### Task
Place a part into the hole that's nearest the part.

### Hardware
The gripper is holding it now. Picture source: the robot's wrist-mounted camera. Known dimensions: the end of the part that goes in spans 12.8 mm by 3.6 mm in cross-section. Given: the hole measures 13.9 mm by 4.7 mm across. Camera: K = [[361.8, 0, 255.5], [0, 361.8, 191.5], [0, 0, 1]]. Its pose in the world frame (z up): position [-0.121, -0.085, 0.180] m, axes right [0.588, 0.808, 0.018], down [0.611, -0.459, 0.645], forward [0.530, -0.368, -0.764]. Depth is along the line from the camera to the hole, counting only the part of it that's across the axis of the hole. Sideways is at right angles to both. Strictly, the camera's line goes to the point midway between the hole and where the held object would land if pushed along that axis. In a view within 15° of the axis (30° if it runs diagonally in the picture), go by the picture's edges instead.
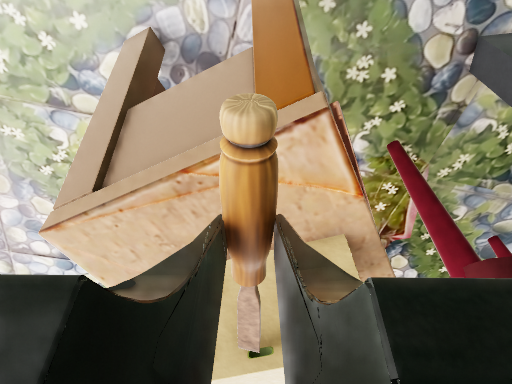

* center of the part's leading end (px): [248, 350]
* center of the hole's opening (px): [260, 352]
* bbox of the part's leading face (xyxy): [238, 346, 259, 353]
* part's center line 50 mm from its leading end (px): [249, 300]
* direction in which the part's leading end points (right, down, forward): [-0.02, 0.77, 0.64]
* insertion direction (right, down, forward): [0.25, 0.74, 0.63]
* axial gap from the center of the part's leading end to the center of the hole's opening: 4.2 mm
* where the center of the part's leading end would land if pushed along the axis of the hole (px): [250, 353]
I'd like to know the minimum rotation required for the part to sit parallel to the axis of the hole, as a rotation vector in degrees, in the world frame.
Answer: [0, 0, 16]
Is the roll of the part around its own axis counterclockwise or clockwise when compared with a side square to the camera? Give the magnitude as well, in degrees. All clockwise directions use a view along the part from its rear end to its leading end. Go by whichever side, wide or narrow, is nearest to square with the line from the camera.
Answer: clockwise, 14°
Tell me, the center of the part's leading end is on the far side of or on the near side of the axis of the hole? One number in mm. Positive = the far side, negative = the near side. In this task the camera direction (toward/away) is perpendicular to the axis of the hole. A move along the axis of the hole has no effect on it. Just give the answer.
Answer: 3.0
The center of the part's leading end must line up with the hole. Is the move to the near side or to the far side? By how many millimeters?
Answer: near side, 3.0 mm
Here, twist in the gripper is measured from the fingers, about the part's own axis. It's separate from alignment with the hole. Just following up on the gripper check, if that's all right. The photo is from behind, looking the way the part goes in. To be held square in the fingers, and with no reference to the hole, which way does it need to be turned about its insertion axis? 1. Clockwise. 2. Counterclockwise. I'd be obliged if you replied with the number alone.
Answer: 2
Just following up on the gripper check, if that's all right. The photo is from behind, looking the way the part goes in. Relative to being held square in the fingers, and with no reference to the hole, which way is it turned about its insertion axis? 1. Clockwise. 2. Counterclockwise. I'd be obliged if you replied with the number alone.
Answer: 1
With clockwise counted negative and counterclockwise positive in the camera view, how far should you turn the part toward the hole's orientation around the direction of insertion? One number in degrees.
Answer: +17°
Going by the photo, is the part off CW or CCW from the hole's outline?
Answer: It's off 17° CW.
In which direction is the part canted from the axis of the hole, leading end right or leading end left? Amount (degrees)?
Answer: left, 14°
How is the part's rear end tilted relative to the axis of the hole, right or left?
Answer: right
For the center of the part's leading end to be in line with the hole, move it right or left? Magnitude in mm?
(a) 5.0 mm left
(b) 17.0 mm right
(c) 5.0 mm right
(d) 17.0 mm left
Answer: c
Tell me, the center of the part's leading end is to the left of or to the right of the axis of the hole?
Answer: left
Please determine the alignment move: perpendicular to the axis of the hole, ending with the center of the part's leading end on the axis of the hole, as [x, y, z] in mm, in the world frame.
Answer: [2.1, 5.4, 0.3]
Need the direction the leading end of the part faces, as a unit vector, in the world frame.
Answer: [0.80, -0.60, 0.01]
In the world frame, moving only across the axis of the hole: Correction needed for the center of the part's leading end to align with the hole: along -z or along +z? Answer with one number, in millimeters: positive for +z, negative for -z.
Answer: 0.3
